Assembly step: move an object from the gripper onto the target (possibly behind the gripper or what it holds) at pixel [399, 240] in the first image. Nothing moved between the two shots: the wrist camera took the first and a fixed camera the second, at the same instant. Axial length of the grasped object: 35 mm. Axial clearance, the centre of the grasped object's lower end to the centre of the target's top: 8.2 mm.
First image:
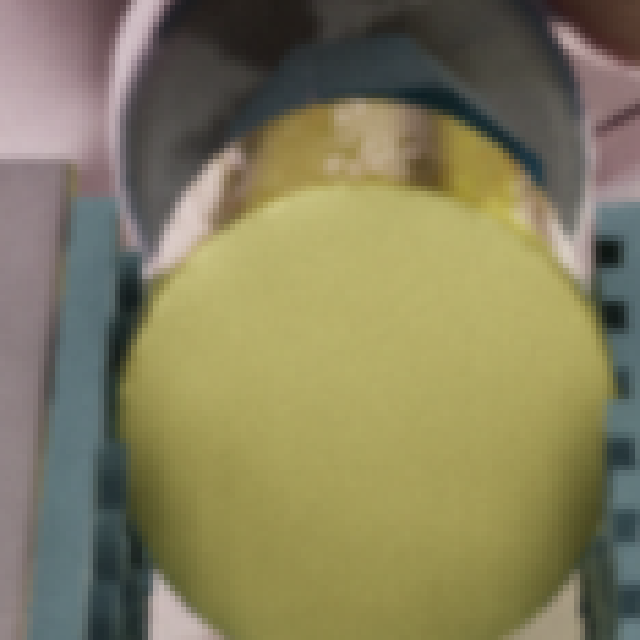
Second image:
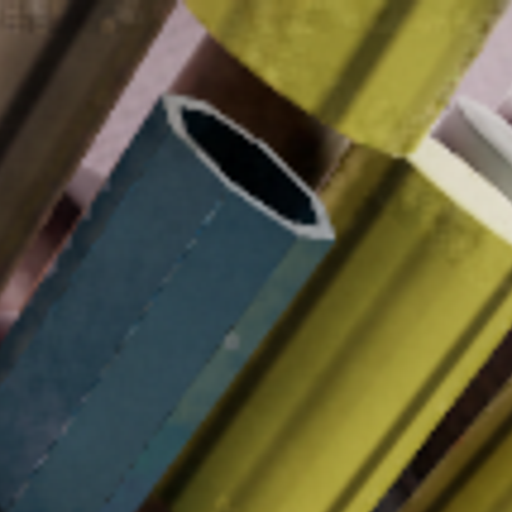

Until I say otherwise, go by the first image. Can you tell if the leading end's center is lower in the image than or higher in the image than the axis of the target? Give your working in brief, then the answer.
Leading end at (364, 313), target at (399, 240)
Gap along the axis ≈ 8.2 mm
Pushed straight on, it lands at (354, 289)
Its miss has a component of 48.2 px down in the image
Scale that way ≈ 19.64 px/mm
Offset = 48.2 / 19.64 = 2.5 mm
Answer: lower
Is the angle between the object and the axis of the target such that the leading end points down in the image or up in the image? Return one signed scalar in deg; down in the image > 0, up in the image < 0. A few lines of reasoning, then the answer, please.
Leading end at (364, 313)
30 mm back along its center line: (367, 412)
If it were straight, that would be at (407, 421)
The difference has a component of 9.4 px up in the image
At about 23.87 px/mm, that's 9.4 / 23.87 = 0.4 mm
Its rear end leans asin(0.4 / 30) = 1° that way, so its leading end points down in the image
Answer: 1
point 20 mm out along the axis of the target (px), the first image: (428, 298)
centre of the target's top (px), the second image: (250, 167)
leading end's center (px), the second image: (293, 63)
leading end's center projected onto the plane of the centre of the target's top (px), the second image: (227, 161)
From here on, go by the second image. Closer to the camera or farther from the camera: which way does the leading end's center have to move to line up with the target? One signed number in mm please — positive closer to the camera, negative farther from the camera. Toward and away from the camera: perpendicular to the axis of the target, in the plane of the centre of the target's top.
-2.9
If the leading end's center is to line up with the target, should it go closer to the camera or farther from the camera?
farther
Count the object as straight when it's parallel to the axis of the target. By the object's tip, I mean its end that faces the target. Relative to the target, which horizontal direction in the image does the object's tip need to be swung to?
Left
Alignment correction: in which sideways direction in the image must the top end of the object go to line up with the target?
Right
